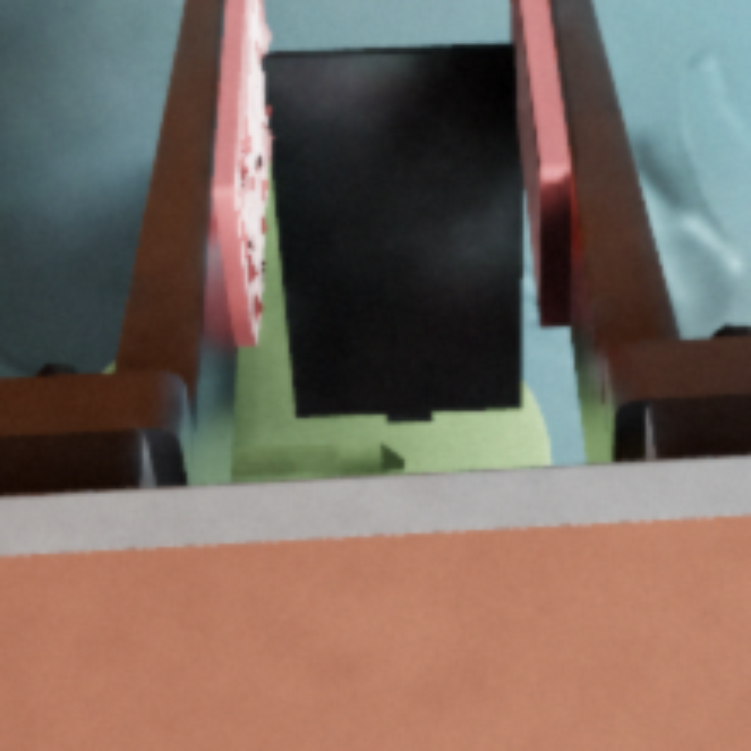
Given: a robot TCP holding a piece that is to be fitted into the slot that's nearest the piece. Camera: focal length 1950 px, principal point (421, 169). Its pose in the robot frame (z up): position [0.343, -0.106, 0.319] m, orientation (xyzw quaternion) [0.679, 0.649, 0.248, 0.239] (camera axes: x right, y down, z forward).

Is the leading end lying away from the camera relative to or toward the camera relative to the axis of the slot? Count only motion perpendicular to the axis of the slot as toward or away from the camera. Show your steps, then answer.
Leading end at (409, 418), slot at (299, 459)
Gap along the axis ≈ 29.7 mm
Pushed straight in, it lands at (416, 565)
Its miss has a component of 115.1 px toward the camera
Scale that way ≈ 5.5 px/mm
Offset = 115.1 / 5.5 = 20.9 mm
So: toward
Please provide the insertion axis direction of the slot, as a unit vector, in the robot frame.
[1.00, -0.01, 0.00]
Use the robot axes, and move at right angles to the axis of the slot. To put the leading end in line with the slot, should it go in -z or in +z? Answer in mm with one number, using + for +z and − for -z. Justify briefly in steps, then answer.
Move right ≈ -15.3 mm, along [0.01, 1.00, -0.06]
Move away from the camera ≈ 20.9 mm, along [0.00, -0.06, -1.00]
z: -15.3 × -0.06 + 20.9 × -1.0 = -20.0 mm
So: -20.0
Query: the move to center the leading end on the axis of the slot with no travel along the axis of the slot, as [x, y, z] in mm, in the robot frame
[-0.1, -16.5, -20.0]
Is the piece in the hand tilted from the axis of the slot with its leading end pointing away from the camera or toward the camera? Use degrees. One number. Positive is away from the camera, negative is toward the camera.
-3
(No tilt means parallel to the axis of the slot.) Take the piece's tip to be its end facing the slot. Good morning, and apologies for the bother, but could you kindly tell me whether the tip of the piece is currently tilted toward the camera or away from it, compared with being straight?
Toward
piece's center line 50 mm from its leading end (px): (394, 99)
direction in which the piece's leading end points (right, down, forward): [0.03, 0.79, 0.61]
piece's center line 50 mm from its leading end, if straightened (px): (395, 111)
